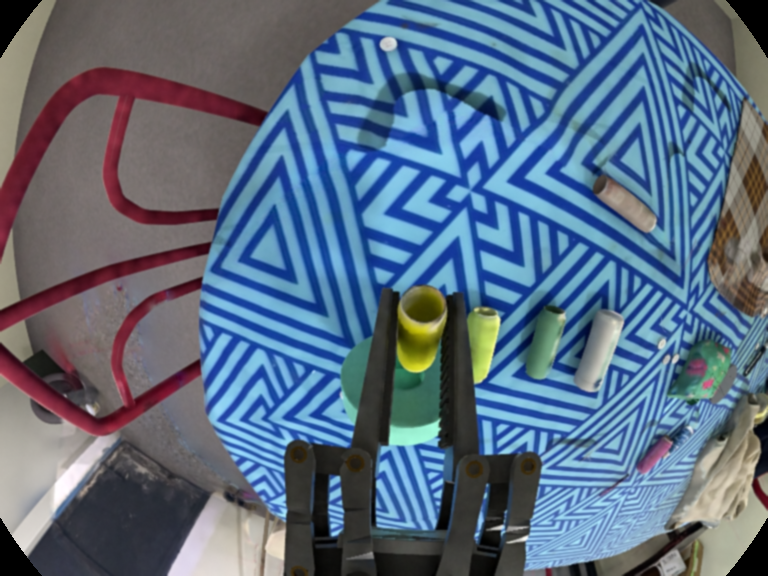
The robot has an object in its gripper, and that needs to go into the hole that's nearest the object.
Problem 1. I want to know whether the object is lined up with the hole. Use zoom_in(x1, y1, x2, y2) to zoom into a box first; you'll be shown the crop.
zoom_in(300, 220, 500, 420)
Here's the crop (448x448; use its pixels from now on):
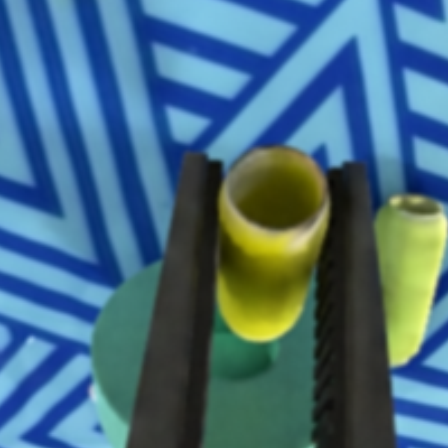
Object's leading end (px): [259, 306]
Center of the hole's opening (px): [231, 342]
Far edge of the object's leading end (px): [263, 273]
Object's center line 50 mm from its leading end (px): [274, 207]
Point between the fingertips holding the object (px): [272, 195]
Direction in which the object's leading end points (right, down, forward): [0.04, 0.56, 0.82]
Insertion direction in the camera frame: [-0.03, 0.82, 0.57]
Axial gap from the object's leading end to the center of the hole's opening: 16 mm
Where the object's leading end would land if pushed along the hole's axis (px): [253, 348]
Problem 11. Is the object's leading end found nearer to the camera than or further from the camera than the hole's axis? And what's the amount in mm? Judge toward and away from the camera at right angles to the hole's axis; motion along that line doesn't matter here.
Nearer, 1 mm
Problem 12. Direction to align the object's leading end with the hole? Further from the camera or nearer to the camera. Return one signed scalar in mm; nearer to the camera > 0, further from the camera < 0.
-1
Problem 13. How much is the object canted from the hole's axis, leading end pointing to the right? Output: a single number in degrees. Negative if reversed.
0
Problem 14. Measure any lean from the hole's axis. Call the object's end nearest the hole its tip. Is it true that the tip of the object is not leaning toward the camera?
Yes
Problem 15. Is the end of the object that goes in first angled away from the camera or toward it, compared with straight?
away
